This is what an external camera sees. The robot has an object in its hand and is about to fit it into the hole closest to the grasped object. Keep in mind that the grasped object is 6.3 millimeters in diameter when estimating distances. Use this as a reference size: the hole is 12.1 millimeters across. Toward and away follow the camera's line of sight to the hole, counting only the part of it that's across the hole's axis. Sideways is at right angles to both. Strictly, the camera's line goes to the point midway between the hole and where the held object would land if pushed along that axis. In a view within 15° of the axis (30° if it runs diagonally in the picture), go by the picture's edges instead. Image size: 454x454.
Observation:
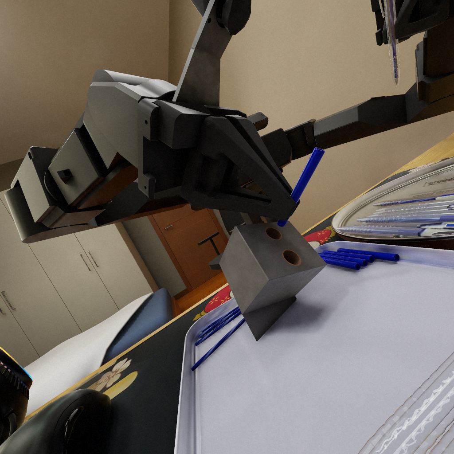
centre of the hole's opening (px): [273, 233]
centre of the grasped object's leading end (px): [280, 225]
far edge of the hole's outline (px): [276, 229]
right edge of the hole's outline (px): [280, 237]
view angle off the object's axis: 59 degrees
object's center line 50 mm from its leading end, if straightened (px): [319, 162]
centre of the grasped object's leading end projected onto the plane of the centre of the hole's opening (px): [276, 231]

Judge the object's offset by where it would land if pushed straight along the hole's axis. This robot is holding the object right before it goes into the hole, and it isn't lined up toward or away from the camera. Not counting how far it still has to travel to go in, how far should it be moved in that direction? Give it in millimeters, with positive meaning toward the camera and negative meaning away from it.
+4 mm

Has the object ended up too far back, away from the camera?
Yes

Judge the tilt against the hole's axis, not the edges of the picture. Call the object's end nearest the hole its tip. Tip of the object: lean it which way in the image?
Left
